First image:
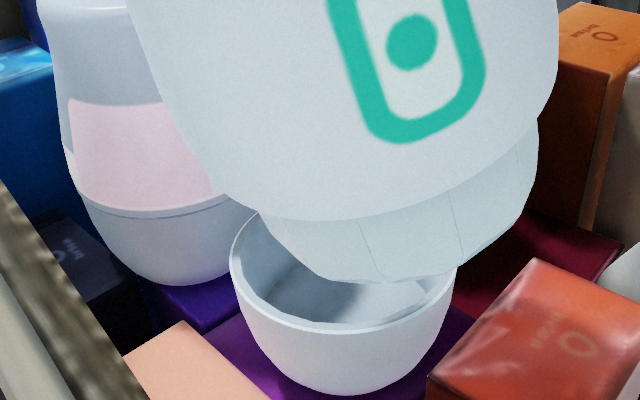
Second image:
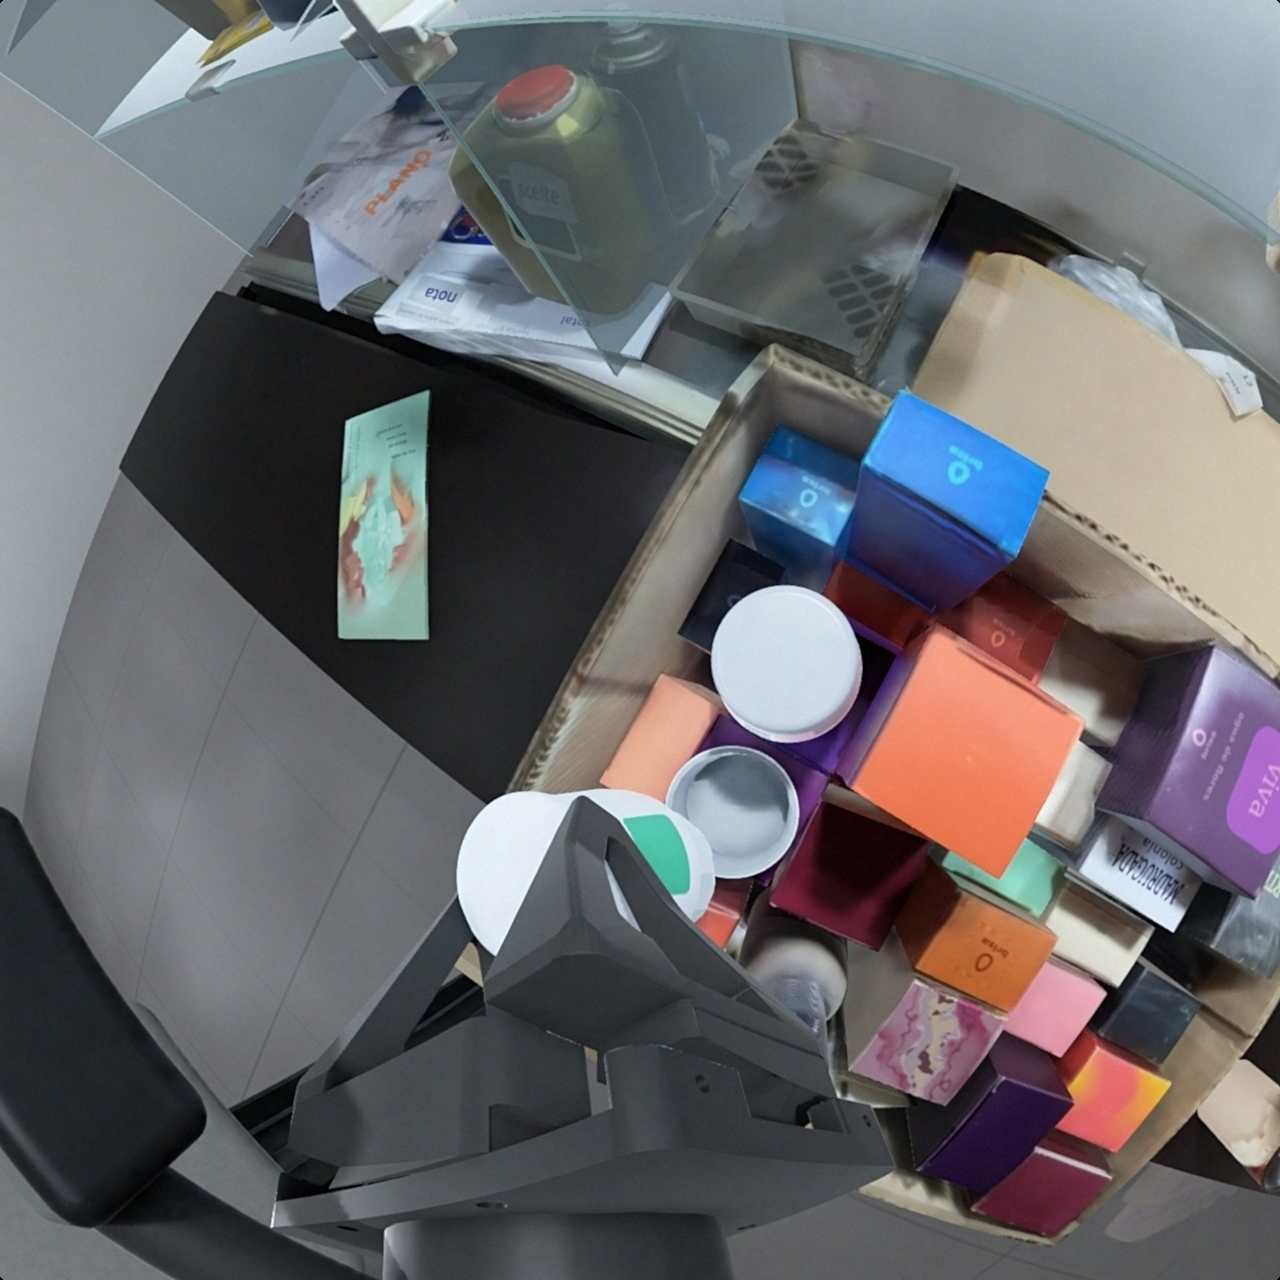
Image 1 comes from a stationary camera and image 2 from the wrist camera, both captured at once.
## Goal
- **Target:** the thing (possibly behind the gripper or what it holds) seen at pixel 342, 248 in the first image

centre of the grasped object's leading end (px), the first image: (395,175)
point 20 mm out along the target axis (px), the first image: (339,177)
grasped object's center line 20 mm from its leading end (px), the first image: (366,85)
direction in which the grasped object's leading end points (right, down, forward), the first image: [0.30, 0.65, 0.70]
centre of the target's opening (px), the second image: (730,813)
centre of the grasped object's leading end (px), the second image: (654,873)
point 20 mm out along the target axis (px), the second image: (723,821)
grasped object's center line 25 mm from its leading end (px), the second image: (616,876)
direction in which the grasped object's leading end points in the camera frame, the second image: [0.50, 0.29, 0.82]
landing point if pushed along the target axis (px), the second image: (677,851)
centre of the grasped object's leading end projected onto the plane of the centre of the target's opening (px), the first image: (393,326)
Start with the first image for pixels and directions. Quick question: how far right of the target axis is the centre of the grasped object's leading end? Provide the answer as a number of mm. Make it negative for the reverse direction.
+10.7
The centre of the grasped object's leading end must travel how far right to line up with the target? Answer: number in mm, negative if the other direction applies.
-10.7
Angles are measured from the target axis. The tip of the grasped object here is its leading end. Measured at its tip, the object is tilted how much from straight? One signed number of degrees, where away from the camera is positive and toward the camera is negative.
+12°
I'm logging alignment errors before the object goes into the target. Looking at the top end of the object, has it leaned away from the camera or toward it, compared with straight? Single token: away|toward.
toward
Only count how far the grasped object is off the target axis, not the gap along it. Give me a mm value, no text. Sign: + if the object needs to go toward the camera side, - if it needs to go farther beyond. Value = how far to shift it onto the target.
-24.9
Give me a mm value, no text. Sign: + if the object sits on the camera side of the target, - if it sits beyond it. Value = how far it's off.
24.9
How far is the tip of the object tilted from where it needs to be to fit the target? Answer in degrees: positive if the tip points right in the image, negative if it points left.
+14°
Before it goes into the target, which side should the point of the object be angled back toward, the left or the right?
It should be angled back toward the left.
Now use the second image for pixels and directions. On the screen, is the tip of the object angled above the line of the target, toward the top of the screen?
No
